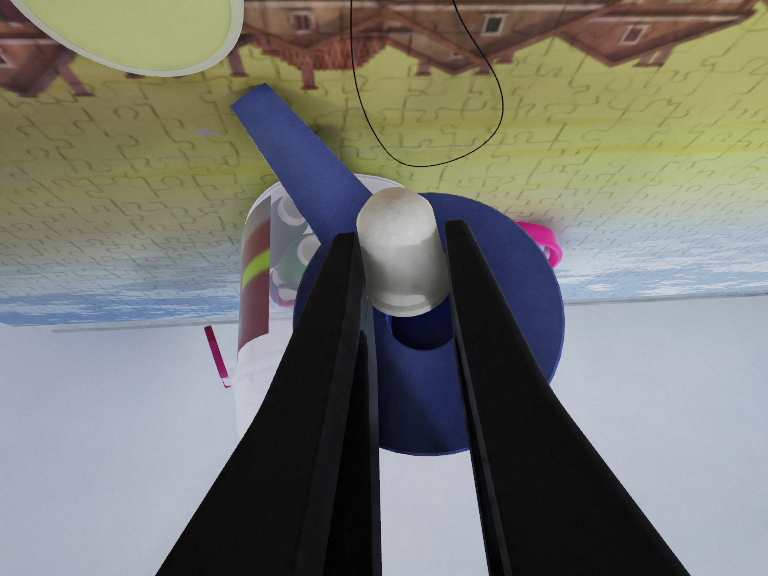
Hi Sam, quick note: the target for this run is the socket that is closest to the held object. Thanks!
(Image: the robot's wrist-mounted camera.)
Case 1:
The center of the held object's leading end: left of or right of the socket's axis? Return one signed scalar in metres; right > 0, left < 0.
-0.0016
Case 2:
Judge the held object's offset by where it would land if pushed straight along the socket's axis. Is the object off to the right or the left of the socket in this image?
The left
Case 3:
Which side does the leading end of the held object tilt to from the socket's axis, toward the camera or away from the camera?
toward
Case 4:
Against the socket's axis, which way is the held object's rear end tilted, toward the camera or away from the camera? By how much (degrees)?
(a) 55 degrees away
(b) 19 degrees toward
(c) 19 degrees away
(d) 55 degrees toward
c
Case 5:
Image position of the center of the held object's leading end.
(407, 279)
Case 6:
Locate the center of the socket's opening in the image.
(423, 312)
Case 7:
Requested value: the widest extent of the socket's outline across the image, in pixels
77 px
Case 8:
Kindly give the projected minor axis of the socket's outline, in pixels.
74 px
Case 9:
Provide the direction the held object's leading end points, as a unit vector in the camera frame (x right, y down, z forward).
[0.18, 0.60, 0.78]
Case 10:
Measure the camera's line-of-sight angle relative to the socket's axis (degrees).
15 degrees
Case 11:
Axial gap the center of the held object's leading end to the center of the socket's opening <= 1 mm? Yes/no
no
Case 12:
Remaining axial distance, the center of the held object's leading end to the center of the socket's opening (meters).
0.0234 m
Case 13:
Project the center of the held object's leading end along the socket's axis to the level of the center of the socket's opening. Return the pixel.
(416, 313)
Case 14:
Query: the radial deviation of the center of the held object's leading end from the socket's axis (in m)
0.0016 m
